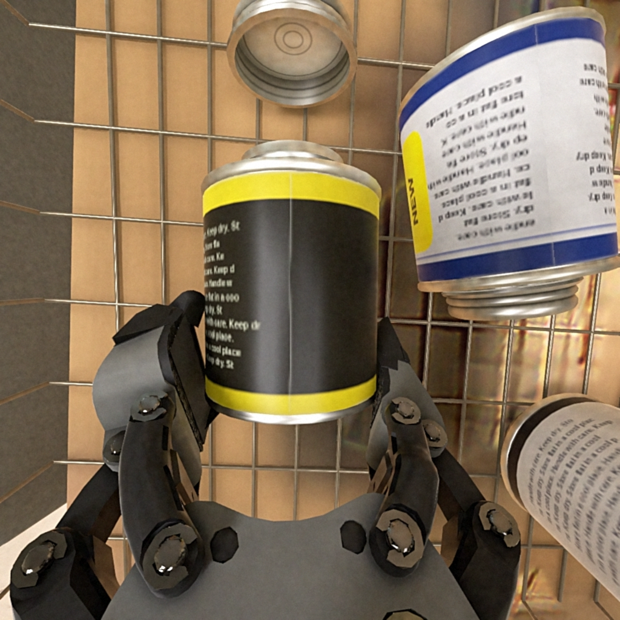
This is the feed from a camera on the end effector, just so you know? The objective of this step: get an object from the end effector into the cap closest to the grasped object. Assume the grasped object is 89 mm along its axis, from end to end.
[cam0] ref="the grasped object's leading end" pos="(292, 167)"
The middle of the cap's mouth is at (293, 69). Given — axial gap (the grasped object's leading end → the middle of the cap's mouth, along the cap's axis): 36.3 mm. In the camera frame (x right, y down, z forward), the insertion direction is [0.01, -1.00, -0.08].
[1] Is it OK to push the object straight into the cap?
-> Yes. It's lined up and straight, so guide it straight in.
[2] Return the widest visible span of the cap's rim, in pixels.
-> 116 px
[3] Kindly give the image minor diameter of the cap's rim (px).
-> 88 px
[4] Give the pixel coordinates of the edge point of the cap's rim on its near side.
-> (293, 15)
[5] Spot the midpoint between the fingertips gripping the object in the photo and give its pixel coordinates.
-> (291, 326)
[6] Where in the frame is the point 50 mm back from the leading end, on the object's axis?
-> (292, 294)
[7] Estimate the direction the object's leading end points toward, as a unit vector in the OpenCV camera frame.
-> [0.00, -1.00, -0.05]
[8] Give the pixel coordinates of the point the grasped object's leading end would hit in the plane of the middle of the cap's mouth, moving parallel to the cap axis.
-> (293, 69)
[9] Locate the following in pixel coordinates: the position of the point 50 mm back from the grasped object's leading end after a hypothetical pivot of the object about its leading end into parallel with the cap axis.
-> (291, 294)
